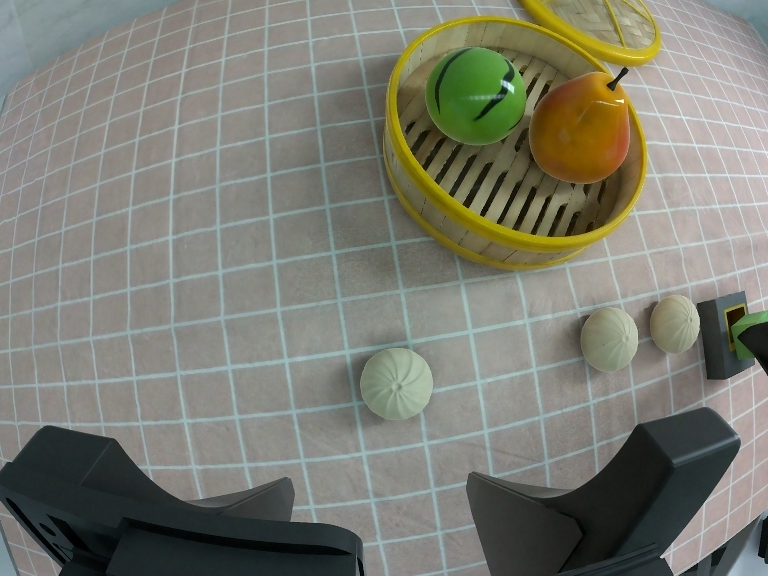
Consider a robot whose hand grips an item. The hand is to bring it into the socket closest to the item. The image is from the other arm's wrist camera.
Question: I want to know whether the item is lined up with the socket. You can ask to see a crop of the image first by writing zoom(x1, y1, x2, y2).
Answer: zoom(648, 290, 768, 410)
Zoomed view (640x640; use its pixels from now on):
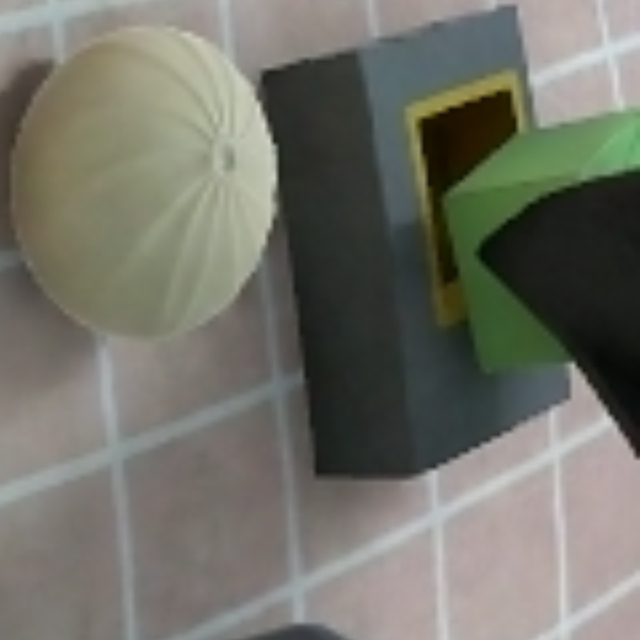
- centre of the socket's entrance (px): (480, 196)
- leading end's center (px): (500, 250)
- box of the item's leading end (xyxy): [439, 131, 556, 372]
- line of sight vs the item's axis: 57°
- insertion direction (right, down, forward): [-0.02, 0.17, 0.98]
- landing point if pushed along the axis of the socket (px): (492, 251)

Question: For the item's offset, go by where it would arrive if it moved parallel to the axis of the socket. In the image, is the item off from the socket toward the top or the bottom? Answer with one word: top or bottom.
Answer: bottom

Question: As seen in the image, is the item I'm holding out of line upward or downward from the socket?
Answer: downward

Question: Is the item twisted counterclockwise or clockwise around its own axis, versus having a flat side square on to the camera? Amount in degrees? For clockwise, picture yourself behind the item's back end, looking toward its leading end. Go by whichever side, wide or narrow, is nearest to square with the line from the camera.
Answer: counterclockwise, 19°

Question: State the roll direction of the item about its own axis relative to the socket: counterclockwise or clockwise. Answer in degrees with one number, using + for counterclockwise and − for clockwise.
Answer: 11
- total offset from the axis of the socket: 10.9 mm
